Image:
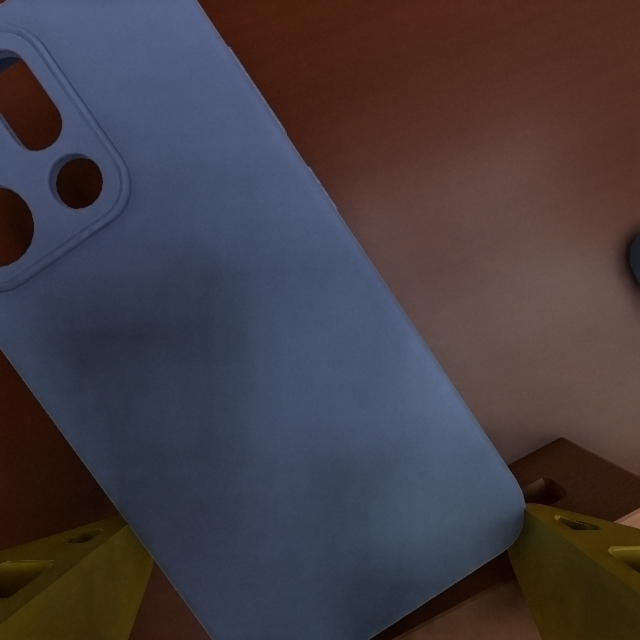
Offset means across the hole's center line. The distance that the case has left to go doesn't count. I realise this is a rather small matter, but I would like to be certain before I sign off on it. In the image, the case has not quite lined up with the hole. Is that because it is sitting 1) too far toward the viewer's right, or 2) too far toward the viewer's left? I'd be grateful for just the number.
2
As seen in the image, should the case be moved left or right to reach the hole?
Right
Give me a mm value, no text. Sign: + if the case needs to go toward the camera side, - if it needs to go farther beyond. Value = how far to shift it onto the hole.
-24.3
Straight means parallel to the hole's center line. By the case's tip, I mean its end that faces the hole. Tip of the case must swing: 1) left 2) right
1
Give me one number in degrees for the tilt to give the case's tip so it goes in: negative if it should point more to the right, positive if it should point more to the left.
+6°
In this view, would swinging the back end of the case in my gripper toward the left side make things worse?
Yes
